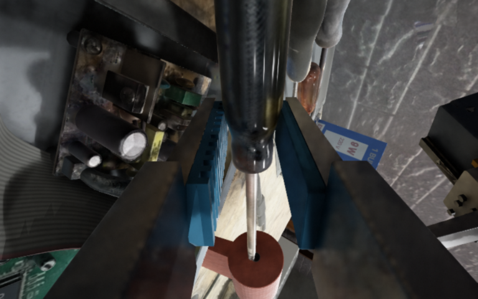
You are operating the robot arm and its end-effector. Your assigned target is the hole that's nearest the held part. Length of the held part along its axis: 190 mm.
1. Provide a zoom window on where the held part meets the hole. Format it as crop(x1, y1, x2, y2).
crop(190, 199, 290, 299)
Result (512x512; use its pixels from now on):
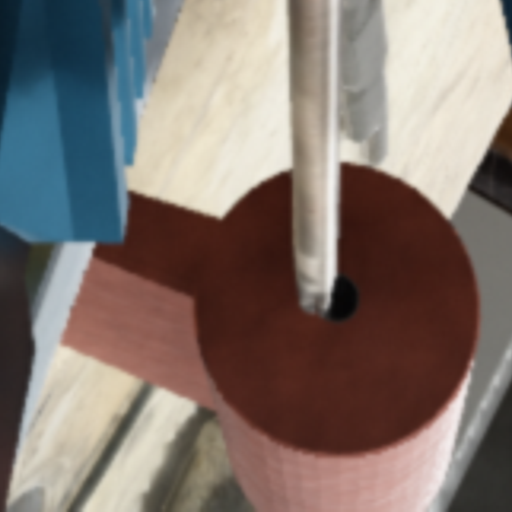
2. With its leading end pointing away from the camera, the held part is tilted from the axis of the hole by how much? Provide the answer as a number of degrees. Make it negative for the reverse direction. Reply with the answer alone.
-3
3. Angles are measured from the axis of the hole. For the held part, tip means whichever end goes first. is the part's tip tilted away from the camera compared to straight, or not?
no
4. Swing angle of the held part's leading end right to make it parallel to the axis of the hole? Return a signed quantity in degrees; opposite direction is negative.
1
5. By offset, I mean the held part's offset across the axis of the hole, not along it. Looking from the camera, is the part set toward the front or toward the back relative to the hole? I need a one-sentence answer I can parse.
It is set toward the front.
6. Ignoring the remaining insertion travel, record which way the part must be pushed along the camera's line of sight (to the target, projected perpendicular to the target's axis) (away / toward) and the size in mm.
Away, 5 mm
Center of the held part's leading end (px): (315, 309)
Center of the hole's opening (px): (335, 297)
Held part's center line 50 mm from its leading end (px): (317, 120)
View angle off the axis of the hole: 19 deg
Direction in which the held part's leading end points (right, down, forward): [0.03, 0.71, 0.71]
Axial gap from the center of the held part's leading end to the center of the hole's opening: 10 mm
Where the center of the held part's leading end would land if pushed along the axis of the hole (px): (317, 334)
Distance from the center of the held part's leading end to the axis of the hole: 6 mm
